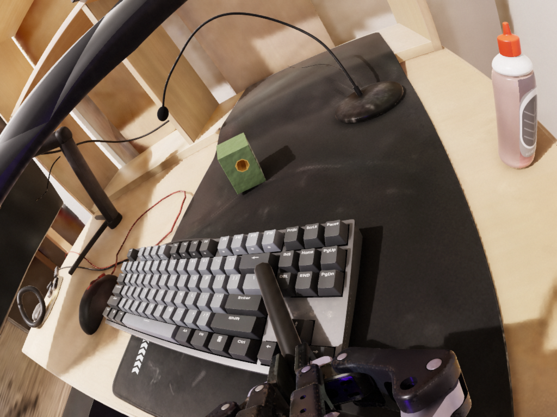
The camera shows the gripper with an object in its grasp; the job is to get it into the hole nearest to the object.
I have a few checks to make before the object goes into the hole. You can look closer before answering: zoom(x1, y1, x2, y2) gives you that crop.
zoom(120, 80, 370, 330)
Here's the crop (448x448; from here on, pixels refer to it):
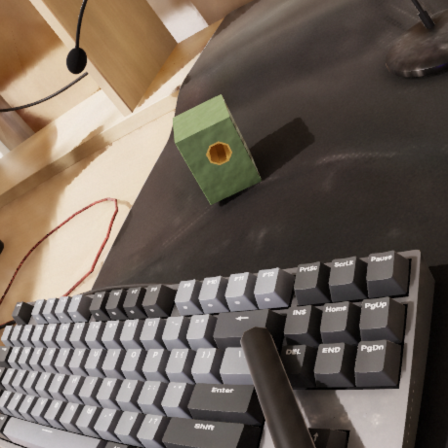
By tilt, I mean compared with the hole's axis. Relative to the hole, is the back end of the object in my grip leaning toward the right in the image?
Yes
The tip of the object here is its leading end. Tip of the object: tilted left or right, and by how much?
Left by 3°
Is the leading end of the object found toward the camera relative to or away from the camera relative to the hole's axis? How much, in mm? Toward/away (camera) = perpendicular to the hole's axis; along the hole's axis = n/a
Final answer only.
Away, 4.4 mm
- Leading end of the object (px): x=255, y=336
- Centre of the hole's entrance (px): x=219, y=153
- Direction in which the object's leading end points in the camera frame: [-0.28, -0.54, 0.79]
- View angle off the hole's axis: 26°
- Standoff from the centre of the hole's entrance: 185.6 mm
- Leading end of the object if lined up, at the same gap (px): x=268, y=325
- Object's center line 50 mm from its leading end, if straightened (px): x=278, y=423
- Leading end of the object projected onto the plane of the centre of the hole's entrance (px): x=211, y=160
